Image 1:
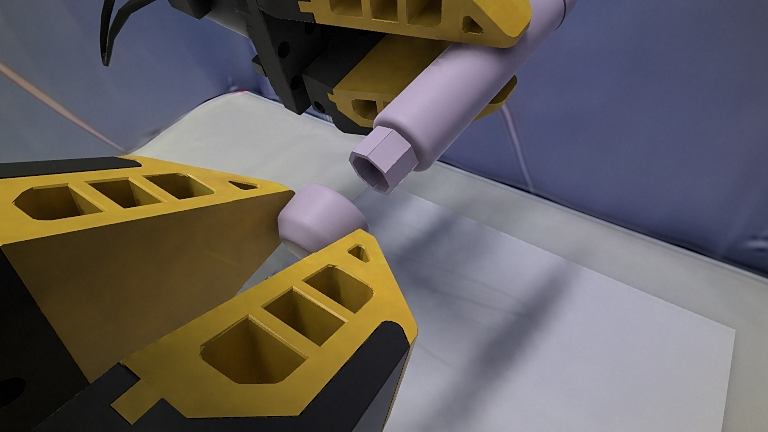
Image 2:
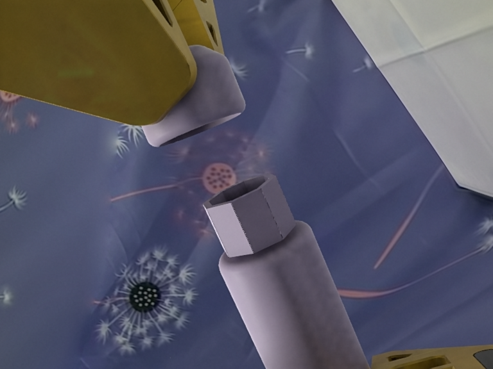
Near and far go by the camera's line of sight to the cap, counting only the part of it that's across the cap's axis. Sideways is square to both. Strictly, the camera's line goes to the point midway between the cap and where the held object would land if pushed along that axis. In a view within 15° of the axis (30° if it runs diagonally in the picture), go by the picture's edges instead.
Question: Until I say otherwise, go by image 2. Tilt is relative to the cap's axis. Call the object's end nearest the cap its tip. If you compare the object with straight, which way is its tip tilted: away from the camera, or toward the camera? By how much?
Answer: Toward the camera, 7.0 degrees
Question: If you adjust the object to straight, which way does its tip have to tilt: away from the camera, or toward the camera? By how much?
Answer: Away from the camera, 7.0 degrees
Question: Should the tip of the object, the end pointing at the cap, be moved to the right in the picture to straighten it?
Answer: Yes
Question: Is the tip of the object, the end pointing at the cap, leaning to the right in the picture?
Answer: No
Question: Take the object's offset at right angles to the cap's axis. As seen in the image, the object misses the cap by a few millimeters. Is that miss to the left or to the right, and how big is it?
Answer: To the right, 2 mm
